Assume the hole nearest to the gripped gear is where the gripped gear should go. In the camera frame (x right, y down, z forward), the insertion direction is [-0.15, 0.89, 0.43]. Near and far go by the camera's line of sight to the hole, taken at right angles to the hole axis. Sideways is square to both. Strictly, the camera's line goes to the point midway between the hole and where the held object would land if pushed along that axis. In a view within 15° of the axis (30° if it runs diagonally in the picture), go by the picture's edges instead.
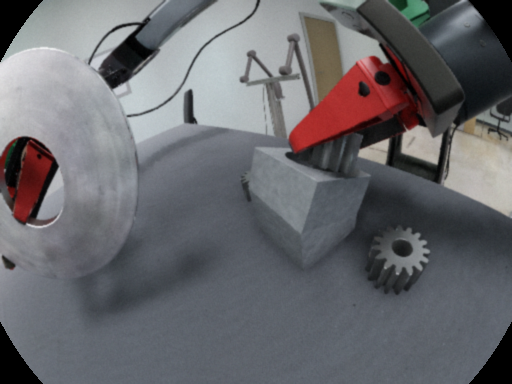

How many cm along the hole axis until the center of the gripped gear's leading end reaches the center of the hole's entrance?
0.2 cm
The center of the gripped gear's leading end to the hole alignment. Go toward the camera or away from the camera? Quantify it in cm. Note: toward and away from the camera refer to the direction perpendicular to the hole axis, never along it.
Unclear from this view: somewhere between 0.6 cm toward and 0.8 cm away. A closer look or another angle would help.
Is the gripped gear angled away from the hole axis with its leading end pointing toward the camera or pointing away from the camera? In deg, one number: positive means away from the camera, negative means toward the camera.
-1
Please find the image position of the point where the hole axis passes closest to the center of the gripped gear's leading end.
(314, 158)
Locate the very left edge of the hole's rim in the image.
(285, 152)
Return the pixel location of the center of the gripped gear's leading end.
(324, 162)
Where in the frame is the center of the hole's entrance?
(314, 160)
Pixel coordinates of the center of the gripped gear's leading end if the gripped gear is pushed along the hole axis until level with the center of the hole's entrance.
(323, 164)
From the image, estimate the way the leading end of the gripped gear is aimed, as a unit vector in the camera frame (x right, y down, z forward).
[-0.15, 0.90, 0.40]
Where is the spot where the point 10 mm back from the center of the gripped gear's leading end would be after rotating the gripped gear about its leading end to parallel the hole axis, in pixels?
(327, 148)
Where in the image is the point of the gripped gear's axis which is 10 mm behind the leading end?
(327, 148)
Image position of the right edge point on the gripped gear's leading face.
(353, 170)
